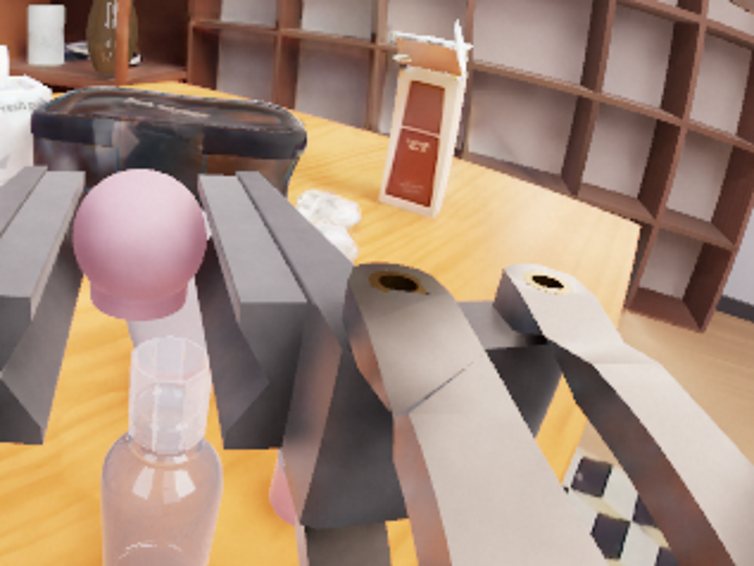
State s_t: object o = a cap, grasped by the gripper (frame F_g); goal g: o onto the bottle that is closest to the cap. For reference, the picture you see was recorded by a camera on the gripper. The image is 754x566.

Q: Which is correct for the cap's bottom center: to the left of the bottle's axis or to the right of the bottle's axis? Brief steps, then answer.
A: Bottom at (138, 296), bottle at (171, 358)
Gap along the axis ≈ 16.2 mm
Pushed straight on, it lands at (136, 360)
Its miss has a component of 35.1 px left
Scale that way ≈ 4.65 px/mm
Offset = 35.1 / 4.65 = 7.5 mm
=> Left
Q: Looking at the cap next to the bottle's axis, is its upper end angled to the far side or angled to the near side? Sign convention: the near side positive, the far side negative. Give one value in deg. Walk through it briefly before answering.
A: Bottom at (138, 296)
20 mm back along its center line: (140, 201)
If it were straight, that would be at (141, 202)
The difference has a component of 0.8 px to the far side
At about 1.99 px/mm, that's 0.8 / 1.99 = 0.4 mm
Its upper end leans asin(0.4 / 20) = 1° that way, so its bottom points to the near side
=> -1
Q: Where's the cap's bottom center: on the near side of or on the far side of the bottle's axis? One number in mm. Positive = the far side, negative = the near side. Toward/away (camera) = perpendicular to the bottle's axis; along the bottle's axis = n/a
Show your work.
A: Bottom at (138, 296), bottle at (171, 358)
Gap along the axis ≈ 16.2 mm
Pushed straight on, it lands at (136, 360)
Its miss has a component of 4.5 px to the near side
Scale that way ≈ 2.79 px/mm
Offset = 4.5 / 2.79 = 1.6 mm
=> -1.6
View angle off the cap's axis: 60°
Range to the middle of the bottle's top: 12.4 cm
